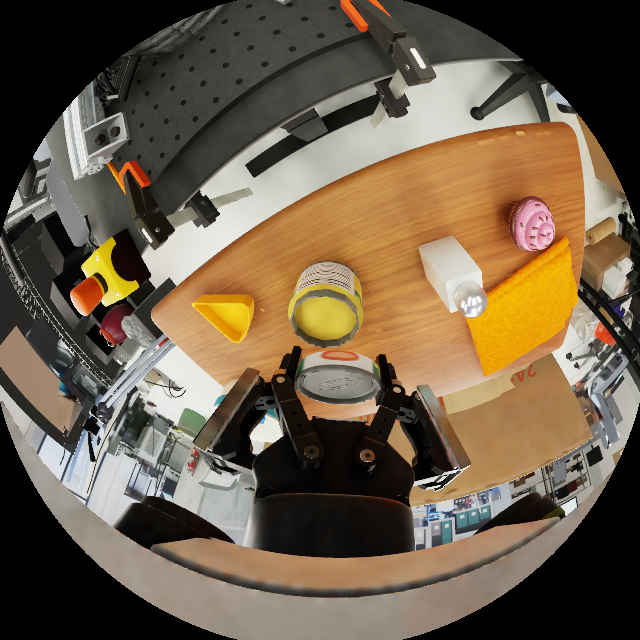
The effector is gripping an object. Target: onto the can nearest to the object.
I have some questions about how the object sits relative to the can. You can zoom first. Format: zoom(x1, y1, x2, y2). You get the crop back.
zoom(240, 220, 420, 400)
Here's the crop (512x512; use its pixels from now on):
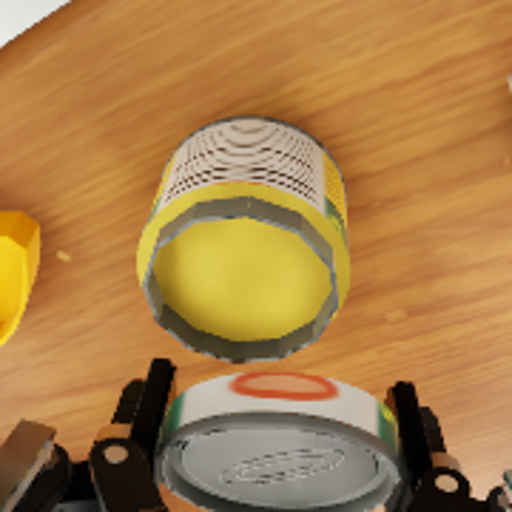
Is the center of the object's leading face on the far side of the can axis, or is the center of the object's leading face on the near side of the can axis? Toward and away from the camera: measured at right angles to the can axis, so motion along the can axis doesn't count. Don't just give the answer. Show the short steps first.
Leading end at (280,435), can at (239,295)
Gap along the axis ≈ 31.6 mm
Pushed straight on, it lands at (285,352)
Its miss has a component of 52.1 px to the far side
Scale that way ≈ 2.49 px/mm
Offset = 52.1 / 2.49 = 20.9 mm
Answer: Far side
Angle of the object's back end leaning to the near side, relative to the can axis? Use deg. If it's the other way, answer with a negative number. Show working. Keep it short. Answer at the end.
If it were straight, the object would be seen about 53° from end-on
It's seen about 62° from end-on
Its back end leans 62 - 53 = 9° to the far side, so its leading end points to the near side
Answer: -9
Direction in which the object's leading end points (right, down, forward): [0.11, -0.75, 0.65]
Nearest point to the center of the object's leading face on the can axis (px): (228,379)
